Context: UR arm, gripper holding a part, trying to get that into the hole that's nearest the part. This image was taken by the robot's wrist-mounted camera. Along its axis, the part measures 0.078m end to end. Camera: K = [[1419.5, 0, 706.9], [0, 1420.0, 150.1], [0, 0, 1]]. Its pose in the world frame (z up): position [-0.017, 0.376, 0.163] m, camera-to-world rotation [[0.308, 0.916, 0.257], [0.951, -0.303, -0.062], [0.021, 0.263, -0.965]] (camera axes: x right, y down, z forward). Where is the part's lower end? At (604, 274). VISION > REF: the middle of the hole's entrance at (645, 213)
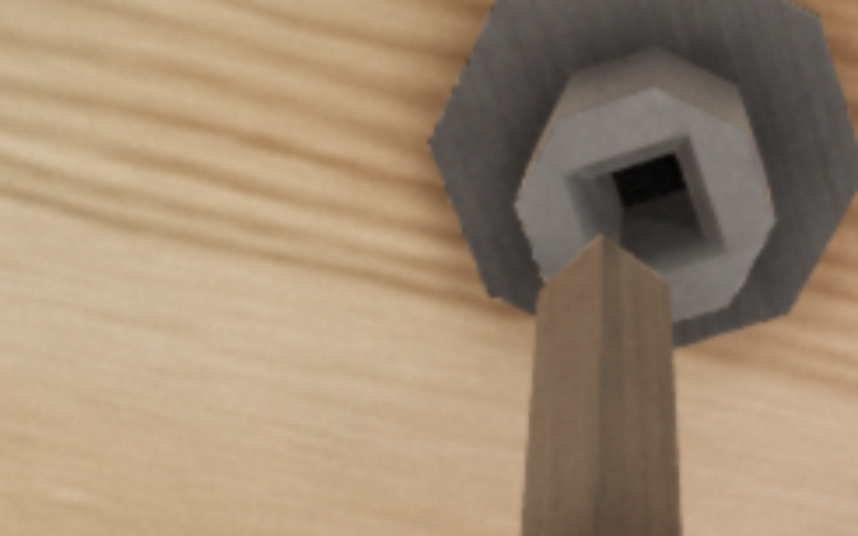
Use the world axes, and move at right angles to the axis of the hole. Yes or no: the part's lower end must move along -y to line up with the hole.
no
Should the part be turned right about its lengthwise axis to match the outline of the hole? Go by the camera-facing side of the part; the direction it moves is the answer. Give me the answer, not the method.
yes
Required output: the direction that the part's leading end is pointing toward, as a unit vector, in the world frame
[-0.32, 0.07, -0.95]
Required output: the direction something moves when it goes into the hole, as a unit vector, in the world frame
[0.00, 0.00, -1.00]
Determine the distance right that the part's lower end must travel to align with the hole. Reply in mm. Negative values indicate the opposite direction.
3.0
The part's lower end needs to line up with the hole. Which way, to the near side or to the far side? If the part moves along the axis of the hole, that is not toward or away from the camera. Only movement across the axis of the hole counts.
far side
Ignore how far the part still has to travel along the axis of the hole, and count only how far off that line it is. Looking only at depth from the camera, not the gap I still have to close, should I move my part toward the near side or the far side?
Toward the far side.
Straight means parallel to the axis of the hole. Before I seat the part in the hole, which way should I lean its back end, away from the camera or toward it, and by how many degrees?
Toward the camera, by 18 degrees.
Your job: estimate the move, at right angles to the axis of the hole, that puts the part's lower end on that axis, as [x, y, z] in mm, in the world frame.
[4.5, 1.3, 0.0]
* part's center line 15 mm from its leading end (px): (603, 409)
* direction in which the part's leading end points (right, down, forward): [-0.05, -0.56, 0.83]
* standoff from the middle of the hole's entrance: 28.0 mm
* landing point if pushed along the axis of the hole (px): (618, 175)
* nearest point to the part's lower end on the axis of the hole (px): (638, 320)
